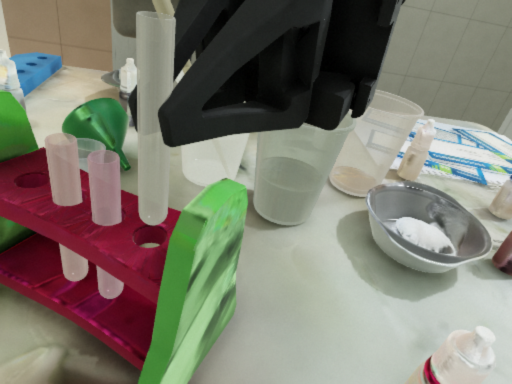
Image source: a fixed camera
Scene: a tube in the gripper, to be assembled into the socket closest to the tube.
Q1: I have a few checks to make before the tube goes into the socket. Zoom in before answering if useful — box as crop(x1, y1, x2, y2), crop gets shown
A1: crop(90, 140, 240, 290)
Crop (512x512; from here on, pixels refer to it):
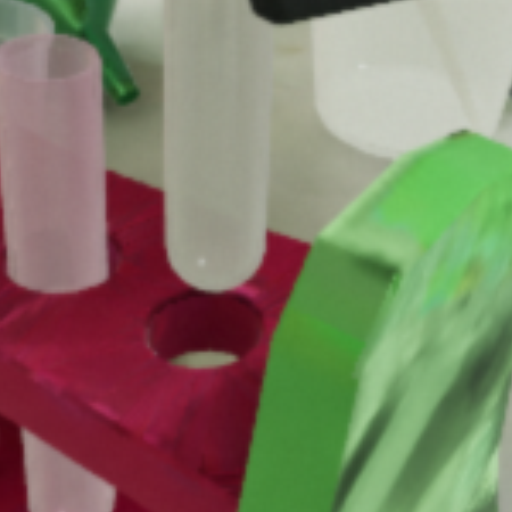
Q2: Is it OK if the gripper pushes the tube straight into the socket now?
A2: No. Shift the tube 1.0 mm to the left and 5.6 mm nearer to the camera. Then push it straight in.
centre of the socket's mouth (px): x=205, y=327
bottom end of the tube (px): x=215, y=280
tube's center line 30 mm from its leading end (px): x=219, y=55
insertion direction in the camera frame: [-0.18, 0.83, 0.53]
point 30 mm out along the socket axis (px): x=211, y=100
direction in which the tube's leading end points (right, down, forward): [-0.17, 0.83, 0.54]
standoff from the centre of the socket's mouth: 2.4 mm
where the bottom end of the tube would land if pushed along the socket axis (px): x=215, y=296
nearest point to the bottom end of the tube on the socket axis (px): x=205, y=311
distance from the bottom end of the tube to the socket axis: 5.7 mm
